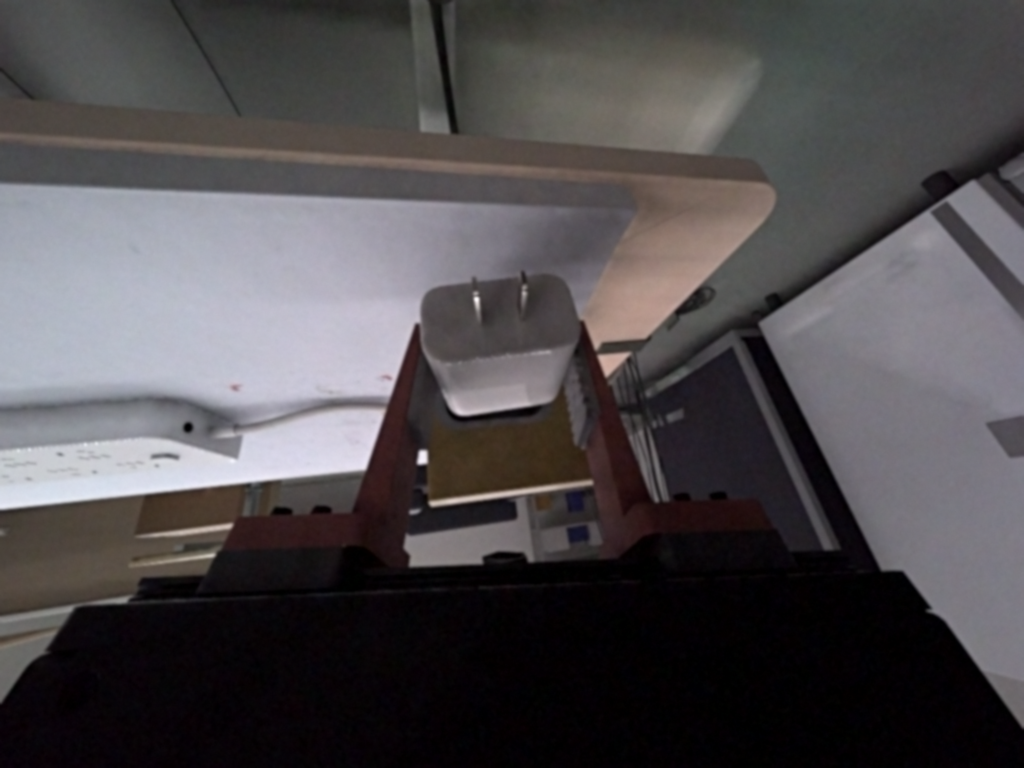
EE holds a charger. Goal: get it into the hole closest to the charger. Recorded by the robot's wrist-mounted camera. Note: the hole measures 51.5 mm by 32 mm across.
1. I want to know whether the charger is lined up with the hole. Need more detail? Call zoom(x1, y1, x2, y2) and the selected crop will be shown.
zoom(330, 230, 620, 520)
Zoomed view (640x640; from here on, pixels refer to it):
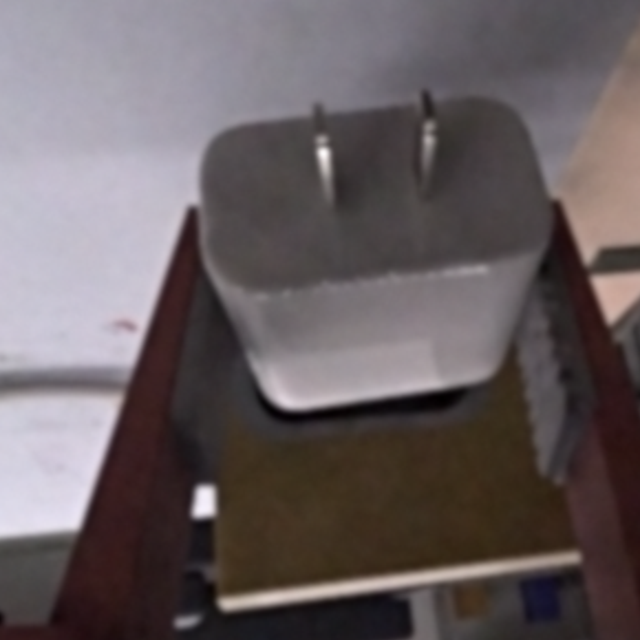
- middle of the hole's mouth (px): [361, 353]
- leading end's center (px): [378, 333]
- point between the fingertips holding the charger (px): [377, 248]
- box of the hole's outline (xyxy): [251, 292, 467, 423]
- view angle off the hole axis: 24°
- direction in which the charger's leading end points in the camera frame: [-0.02, 0.41, 0.91]
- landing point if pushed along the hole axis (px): [358, 386]
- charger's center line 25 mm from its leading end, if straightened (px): [401, 272]
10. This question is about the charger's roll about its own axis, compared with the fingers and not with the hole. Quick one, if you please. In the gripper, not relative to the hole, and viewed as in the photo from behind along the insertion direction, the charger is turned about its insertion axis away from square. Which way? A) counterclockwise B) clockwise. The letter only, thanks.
A
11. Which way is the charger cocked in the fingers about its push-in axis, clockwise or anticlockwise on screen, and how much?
anticlockwise, 8°
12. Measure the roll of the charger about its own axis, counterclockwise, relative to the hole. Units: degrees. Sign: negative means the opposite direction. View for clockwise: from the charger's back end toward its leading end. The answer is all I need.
+1
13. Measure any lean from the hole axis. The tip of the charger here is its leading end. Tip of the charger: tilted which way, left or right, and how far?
9° to the right
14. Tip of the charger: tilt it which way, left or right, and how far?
9° to the left
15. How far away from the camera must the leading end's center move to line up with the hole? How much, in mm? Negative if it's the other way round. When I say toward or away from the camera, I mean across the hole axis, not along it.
+8
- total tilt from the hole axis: 10°
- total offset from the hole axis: 8 mm
